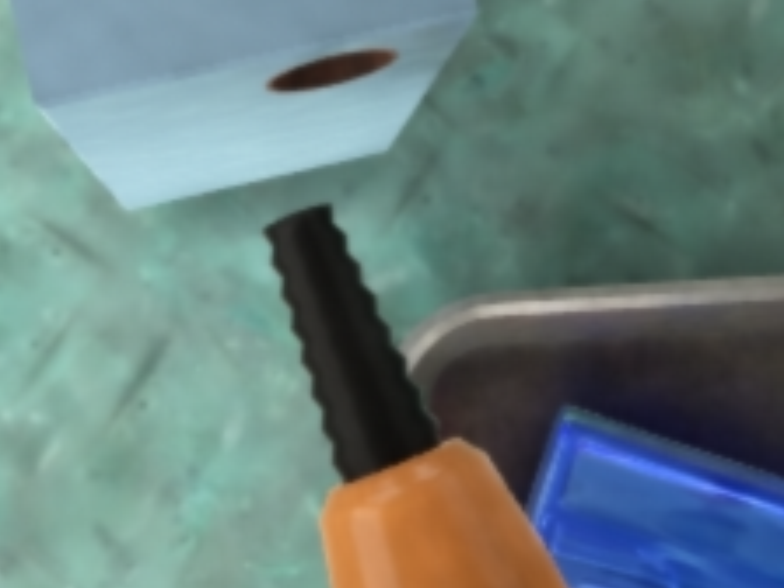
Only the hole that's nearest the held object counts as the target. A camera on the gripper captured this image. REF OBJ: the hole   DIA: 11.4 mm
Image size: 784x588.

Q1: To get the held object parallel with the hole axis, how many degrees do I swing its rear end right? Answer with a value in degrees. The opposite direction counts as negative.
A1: -7.5

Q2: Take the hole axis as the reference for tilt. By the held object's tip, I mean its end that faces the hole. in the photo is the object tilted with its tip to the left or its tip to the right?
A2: left

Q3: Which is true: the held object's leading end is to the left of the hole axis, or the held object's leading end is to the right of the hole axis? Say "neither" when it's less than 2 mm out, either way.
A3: Left

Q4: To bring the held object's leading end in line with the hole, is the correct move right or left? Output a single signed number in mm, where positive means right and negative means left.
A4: 6

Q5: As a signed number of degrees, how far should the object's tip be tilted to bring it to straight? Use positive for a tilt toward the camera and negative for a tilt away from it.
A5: +4.7°

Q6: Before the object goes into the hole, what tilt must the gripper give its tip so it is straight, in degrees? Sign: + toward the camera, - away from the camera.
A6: +4.7°

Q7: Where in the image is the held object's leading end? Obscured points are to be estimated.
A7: (295, 214)

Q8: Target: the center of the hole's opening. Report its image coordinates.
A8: (332, 71)

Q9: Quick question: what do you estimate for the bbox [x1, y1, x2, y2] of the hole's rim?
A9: [271, 50, 392, 90]

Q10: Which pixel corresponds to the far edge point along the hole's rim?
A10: (333, 84)

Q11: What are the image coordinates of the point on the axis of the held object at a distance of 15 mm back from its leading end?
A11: (356, 372)

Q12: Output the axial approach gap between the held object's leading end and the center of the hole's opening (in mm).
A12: 12

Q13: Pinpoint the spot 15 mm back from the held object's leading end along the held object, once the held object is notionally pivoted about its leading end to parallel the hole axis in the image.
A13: (335, 379)

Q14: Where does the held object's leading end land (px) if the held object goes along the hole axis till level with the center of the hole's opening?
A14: (263, 83)
